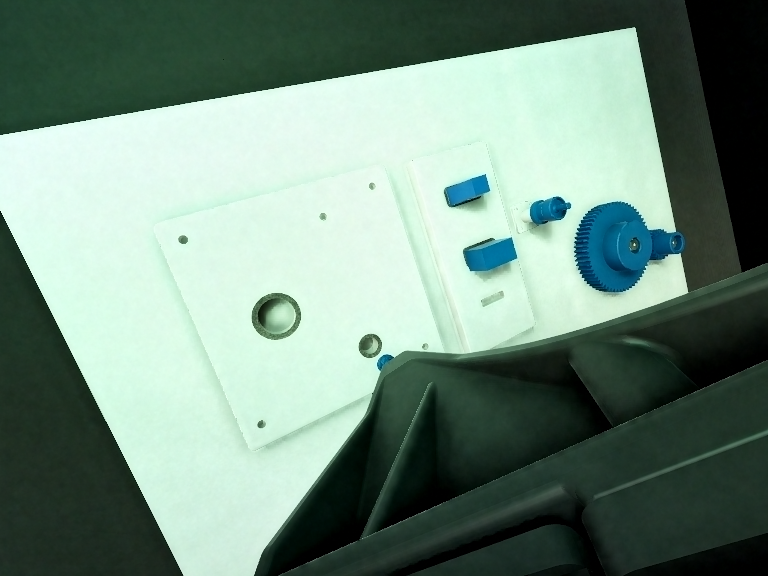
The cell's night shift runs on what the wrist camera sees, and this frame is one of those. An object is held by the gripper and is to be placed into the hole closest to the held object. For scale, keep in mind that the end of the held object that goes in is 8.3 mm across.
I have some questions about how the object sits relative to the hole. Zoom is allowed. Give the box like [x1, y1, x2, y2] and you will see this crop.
[340, 320, 440, 420]
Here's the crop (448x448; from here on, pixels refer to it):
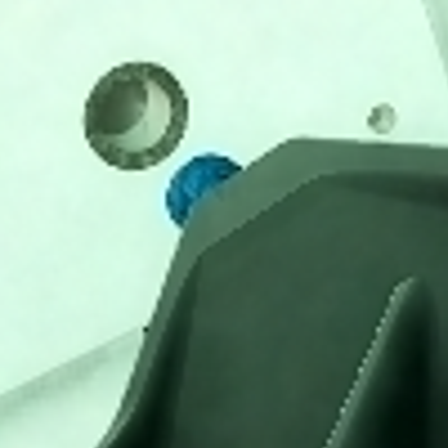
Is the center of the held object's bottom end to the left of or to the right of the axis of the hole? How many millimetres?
left, 1.9 mm
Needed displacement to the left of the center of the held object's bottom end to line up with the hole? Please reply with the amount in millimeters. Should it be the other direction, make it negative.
-1.9
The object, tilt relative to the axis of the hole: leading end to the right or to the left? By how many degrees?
Unclear from this view: probably between 10° left and 32° right. I'd look again from closer, or from another side.
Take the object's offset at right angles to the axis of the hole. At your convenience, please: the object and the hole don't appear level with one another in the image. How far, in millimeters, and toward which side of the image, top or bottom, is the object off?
Toward the bottom, 1.5 mm
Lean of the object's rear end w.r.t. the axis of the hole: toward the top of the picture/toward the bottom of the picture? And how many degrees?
Can't tell exactly from this view: somewhere between 26° up and 16° down. I'd look again from closer, or from another side.
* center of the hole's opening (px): (136, 116)
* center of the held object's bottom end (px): (204, 193)
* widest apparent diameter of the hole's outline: 77 px
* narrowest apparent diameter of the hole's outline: 71 px
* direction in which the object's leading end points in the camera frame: [-0.32, -0.05, 0.95]
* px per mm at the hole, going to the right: 8.3
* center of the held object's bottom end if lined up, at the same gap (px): (223, 176)
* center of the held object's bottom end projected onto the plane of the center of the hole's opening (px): (121, 130)
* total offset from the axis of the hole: 2.4 mm
